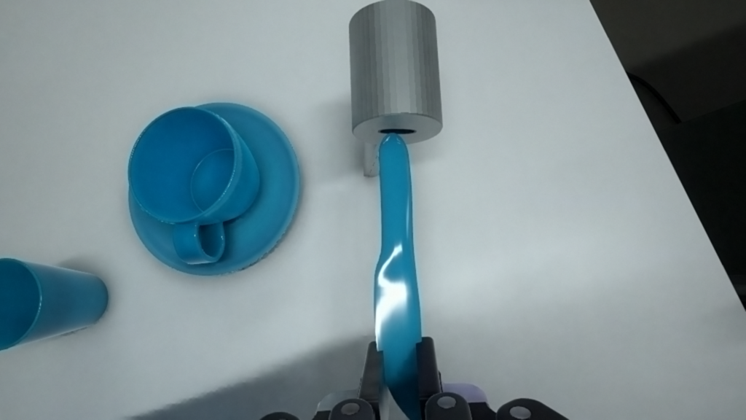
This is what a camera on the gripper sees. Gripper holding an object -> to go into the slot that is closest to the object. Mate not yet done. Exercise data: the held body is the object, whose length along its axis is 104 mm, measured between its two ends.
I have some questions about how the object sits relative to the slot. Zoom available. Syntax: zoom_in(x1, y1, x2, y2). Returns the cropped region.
zoom_in(280, 70, 450, 240)
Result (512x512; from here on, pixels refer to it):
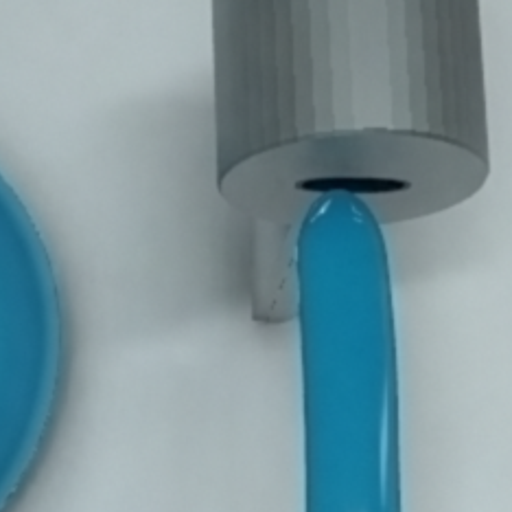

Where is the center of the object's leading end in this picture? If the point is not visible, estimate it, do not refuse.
x=338, y=192

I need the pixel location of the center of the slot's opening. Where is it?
x=353, y=185

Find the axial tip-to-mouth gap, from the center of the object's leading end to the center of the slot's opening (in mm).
2.5 mm

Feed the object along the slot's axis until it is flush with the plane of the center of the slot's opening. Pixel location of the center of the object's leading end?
x=337, y=173

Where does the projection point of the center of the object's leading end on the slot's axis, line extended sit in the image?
x=354, y=203

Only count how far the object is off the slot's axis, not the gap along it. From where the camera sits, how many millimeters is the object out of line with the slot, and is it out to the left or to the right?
2.0 mm, to the left

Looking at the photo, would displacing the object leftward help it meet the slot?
No

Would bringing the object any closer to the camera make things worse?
Yes

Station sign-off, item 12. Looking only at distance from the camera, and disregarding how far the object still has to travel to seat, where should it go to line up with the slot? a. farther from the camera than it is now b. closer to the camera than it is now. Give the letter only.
a

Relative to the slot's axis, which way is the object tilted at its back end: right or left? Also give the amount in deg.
0°
